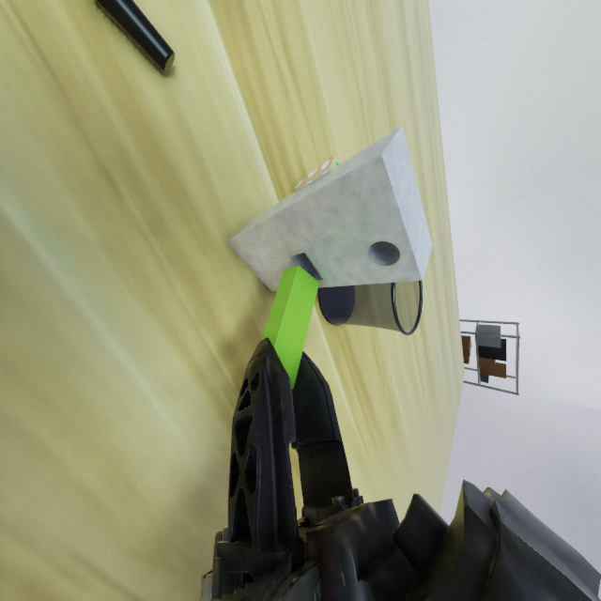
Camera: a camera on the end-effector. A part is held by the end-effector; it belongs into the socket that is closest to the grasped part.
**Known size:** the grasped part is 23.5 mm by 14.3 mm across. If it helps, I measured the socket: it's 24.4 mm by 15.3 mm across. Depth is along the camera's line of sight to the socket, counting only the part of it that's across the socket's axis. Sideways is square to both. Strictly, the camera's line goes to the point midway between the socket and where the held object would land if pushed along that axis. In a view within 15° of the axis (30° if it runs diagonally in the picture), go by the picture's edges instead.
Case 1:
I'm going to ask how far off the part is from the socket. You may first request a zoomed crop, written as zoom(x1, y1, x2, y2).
zoom(190, 200, 370, 380)
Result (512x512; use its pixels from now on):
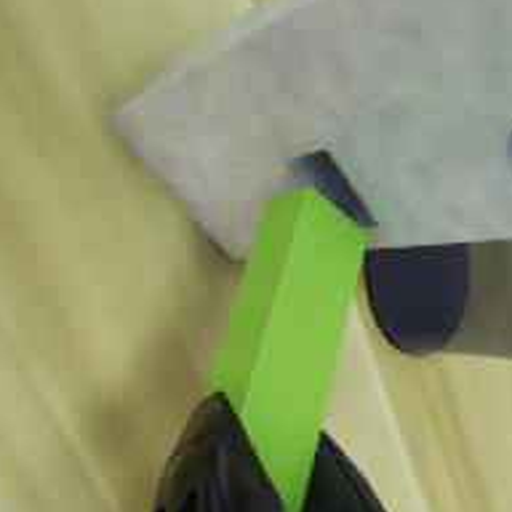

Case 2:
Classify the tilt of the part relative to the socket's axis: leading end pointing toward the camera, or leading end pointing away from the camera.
Toward

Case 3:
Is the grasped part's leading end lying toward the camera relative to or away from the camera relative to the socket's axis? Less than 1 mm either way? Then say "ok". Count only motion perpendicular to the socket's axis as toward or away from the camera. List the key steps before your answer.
Leading end at (319, 214), socket at (331, 193)
Gap along the axis ≈ 4.1 mm
Pushed straight in, it lands at (327, 203)
Its miss has a component of 10.2 px away from the camera
Scale that way ≈ 2.34 px/mm
Offset = 10.2 / 2.34 = 4.4 mm
Answer: Away

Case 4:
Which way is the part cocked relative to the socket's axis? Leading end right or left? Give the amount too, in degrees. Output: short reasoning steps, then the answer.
Leading end at (319, 214)
50 mm back along its center line: (264, 411)
If it were straight, that would be at (206, 381)
The difference has a component of 66.4 px right
At about 4.68 px/mm, that's 66.4 / 4.68 = 14.2 mm
Its back end leans asin(14.2 / 50) = 16° that way, so its leading end points left
Answer: Left, 16°
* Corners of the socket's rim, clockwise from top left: (282, 160), (326, 149), (379, 226), (335, 231)
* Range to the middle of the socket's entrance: 13.7 cm
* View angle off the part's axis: 63°
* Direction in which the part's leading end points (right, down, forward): [0.24, -0.91, 0.35]
